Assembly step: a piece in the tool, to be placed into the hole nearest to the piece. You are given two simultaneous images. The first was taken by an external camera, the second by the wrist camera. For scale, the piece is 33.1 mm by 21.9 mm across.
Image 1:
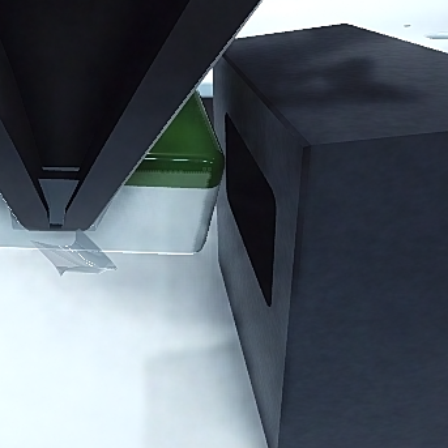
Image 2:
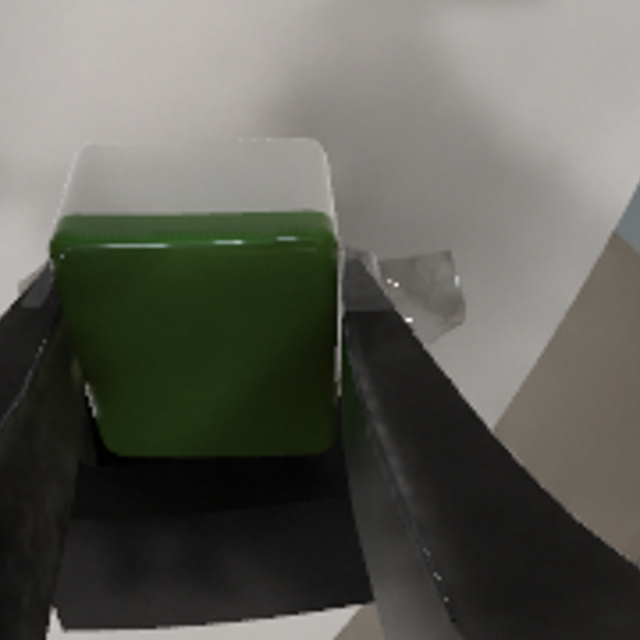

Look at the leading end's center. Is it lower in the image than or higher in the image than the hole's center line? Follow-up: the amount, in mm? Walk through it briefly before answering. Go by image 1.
Leading end at [200, 156], hole at [244, 197]
Gap along the axis ≈ 7.1 mm
Pushed straight in, it lands at [237, 153]
Its miss has a component of 44.8 px up in the image
Scale that way ≈ 5.25 px/mm
Offset = 44.8 / 5.25 = 8.5 mm
Answer: Higher, 8.5 mm

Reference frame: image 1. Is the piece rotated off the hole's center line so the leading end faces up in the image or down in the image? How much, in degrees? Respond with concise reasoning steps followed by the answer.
Leading end at [200, 156]
10 mm back along its center line: [149, 154]
If it were straight, that would be at [149, 162]
The difference has a component of 6.7 px up in the image
At about 5.05 px/mm, that's 6.7 / 5.05 = 1.3 mm
Its back end leans asin(1.3 / 10) = 7° that way, so its leading end points down in the image
Answer: Down, 7°

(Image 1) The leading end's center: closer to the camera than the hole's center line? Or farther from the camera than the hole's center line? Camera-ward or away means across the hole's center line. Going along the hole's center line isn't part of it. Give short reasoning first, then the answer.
Image 1: leading end at [200, 156], hole at [244, 197]
Image 2: leading end at [220, 406], hole at [185, 413]
Let g be the gap along the axis, d the offset away from image 1's camera, and s the offset downward in image 1
s ≈ -8.5 mm
In image 1 it looks 7.1 mm out along the axis: 0.98 g + 0.2 d + 0.01 s = 7.1
In image 2 it looks 5.4 mm across the axis (right is positive): 0.85 d - 0.53 s = 5.4
Solving: g = 7.1 mm, d = 1.1 mm
Answer: Farther

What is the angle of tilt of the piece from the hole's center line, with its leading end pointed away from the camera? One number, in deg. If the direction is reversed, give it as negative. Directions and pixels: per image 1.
+8

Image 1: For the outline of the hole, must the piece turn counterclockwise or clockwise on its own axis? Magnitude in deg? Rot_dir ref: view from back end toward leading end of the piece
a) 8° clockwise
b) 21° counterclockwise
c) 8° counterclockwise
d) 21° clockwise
c

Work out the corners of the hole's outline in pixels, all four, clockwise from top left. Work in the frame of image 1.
[224, 109], [277, 197], [270, 315], [226, 196]

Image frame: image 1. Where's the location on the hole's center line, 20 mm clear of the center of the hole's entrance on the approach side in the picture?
[139, 206]

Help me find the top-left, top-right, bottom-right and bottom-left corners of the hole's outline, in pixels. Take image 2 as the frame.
[82, 375], [278, 362], [303, 450], [77, 467]

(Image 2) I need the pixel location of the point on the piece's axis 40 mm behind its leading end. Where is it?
[195, 209]

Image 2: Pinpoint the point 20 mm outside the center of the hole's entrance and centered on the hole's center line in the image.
[175, 318]

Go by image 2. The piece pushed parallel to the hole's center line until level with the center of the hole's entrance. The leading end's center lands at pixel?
[223, 438]
